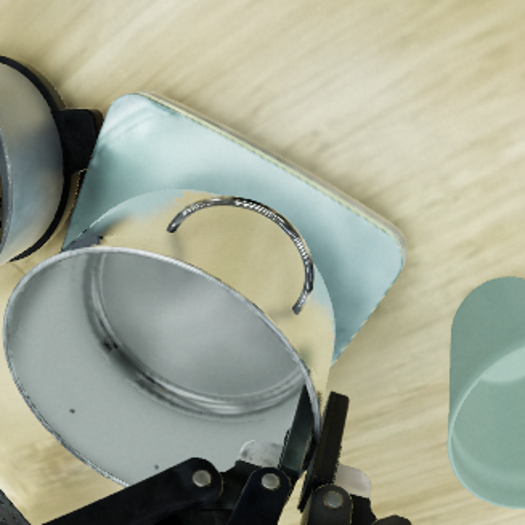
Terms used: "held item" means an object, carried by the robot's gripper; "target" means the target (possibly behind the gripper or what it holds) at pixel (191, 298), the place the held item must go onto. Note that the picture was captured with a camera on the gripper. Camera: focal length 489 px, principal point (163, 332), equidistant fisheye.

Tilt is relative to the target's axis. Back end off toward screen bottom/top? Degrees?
Toward screen bottom, 10°
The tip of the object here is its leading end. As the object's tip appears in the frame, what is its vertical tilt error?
Tip tilted up
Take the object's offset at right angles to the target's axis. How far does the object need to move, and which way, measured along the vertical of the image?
6 mm toward the bottom
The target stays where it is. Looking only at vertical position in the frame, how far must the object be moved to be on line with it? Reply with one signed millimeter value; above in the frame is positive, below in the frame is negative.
-6 mm
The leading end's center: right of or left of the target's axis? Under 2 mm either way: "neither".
Right
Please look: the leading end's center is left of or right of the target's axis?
Right
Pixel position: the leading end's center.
(202, 310)
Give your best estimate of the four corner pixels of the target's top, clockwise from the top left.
(116, 83), (417, 251), (246, 470), (34, 333)
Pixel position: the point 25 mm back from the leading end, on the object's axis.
(180, 346)
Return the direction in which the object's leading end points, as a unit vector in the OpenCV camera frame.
[0.39, -0.59, 0.71]
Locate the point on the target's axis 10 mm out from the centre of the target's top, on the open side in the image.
(183, 307)
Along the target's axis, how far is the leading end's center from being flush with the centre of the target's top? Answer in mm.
21 mm
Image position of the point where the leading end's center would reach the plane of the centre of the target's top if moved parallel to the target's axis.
(217, 292)
